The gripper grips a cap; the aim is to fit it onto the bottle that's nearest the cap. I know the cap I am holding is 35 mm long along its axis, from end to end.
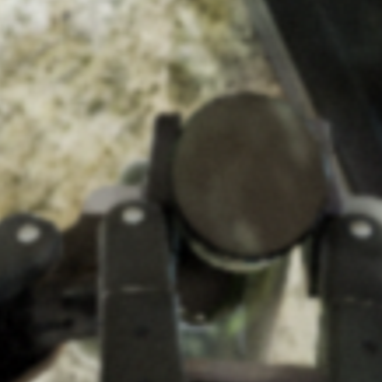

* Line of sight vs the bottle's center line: 3.5°
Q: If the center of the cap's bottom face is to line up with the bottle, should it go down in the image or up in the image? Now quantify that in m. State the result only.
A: Down, 0.015 m
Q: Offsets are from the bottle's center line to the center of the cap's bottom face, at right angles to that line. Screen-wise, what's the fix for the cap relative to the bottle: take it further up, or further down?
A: Take it further down on the screen.
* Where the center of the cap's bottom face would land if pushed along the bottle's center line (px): [229, 209]
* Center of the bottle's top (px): [201, 270]
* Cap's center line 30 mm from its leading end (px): [247, 175]
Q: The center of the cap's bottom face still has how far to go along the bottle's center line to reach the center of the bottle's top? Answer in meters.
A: Unclear from nearly end-on: probably 0.009 to 0.030 m. A look from the side would help.
